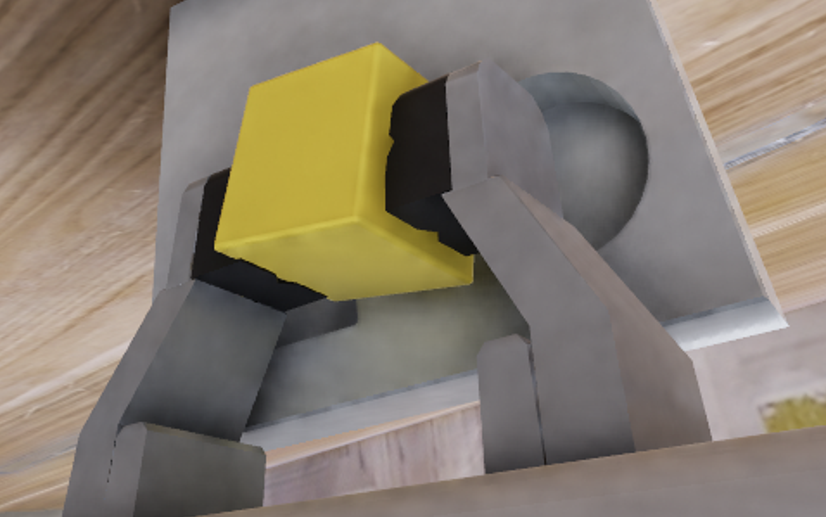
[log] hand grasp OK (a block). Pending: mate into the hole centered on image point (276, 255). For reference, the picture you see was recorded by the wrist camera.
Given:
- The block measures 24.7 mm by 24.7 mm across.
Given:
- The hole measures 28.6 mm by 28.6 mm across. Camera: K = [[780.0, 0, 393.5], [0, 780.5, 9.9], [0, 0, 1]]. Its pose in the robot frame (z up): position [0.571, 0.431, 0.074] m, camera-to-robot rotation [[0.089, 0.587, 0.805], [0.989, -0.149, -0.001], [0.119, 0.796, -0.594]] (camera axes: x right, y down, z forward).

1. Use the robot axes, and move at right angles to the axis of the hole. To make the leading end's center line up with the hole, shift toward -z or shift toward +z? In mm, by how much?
-z, 1.1 mm
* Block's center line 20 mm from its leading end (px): (319, 157)

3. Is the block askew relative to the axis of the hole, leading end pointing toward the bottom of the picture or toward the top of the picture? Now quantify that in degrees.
Down, 1°

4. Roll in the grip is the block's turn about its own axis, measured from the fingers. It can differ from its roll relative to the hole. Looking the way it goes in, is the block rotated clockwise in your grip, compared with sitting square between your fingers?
Yes

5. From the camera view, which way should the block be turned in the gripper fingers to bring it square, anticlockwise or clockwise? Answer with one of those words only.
anticlockwise

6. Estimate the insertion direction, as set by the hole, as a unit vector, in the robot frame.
[0.91, 0.42, 0.00]

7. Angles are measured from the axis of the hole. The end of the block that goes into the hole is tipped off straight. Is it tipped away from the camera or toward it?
toward

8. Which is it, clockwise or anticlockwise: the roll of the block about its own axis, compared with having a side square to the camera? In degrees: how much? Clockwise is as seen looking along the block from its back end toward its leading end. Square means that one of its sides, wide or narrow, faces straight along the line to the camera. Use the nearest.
Anticlockwise, 32°

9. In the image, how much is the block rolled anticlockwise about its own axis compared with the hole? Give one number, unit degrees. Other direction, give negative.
-11

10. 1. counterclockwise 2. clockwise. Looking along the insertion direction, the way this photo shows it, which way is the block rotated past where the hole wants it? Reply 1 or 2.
2

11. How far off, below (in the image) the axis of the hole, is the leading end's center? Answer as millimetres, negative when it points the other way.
-14.5
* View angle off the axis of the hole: 41°

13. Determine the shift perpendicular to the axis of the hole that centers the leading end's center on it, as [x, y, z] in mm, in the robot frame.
[11.0, -23.6, -1.1]
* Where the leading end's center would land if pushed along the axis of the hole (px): (415, 215)

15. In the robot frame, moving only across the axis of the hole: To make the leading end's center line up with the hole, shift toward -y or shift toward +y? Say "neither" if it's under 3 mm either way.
-y

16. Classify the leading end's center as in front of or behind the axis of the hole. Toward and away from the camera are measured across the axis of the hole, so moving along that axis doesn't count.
In front
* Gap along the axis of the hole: 2.6 mm
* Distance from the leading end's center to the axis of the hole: 26.1 mm
